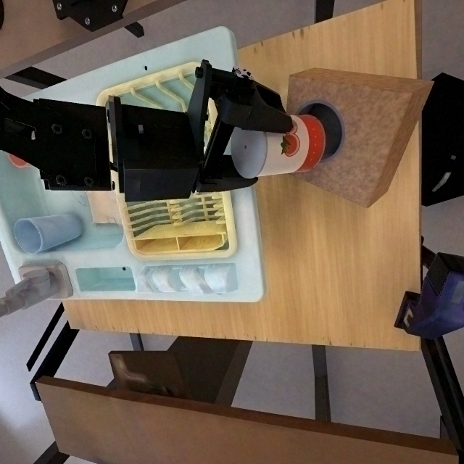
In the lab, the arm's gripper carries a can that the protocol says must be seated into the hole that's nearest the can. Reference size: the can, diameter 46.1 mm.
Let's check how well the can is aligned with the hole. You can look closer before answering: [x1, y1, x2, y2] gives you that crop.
[240, 70, 400, 230]
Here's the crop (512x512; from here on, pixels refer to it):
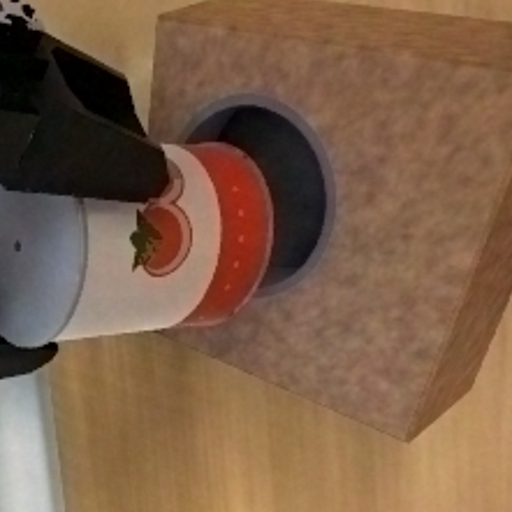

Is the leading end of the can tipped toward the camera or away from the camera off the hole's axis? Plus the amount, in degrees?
toward, 1°

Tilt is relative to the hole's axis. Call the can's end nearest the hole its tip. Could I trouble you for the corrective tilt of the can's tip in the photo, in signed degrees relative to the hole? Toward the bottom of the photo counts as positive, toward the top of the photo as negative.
-17°

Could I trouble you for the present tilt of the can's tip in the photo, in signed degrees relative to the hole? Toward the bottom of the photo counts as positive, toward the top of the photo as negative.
+17°

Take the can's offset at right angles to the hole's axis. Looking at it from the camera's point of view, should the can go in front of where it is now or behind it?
front

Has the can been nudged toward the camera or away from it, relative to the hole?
Away from it

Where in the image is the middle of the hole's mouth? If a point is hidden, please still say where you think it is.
(243, 202)

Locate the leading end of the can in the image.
(203, 237)

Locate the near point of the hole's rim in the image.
(319, 162)

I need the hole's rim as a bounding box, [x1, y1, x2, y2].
[172, 105, 326, 288]

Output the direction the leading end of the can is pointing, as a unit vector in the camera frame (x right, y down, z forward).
[0.86, -0.20, 0.47]

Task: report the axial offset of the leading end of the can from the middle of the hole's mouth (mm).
13.7 mm

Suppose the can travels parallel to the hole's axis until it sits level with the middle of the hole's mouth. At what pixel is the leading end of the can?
(234, 221)

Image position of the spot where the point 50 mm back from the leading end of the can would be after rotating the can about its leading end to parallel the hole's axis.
(72, 304)

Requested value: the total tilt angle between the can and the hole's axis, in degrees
17°
